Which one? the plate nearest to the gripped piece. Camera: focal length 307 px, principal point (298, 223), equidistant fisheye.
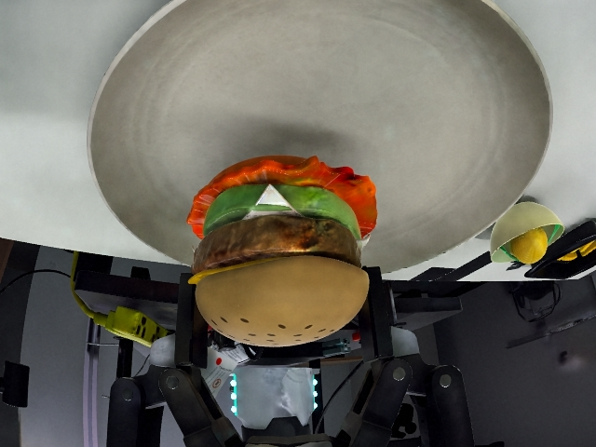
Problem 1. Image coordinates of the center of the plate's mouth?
(330, 209)

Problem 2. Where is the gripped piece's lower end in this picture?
(280, 202)

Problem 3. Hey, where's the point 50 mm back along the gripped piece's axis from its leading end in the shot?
(283, 309)

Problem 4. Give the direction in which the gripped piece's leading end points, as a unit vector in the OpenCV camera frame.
[-0.05, -0.86, 0.51]

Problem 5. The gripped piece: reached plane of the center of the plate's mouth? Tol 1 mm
No

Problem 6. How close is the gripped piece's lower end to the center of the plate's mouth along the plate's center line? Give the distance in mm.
7.2 mm

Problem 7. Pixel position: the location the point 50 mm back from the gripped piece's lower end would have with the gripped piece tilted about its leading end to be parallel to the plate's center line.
(283, 309)

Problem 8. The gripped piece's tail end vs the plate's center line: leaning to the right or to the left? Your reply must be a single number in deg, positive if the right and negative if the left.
0

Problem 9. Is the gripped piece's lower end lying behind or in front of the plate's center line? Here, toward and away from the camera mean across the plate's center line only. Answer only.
In front

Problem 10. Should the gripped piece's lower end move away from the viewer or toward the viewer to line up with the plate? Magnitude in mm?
Away, 21.5 mm
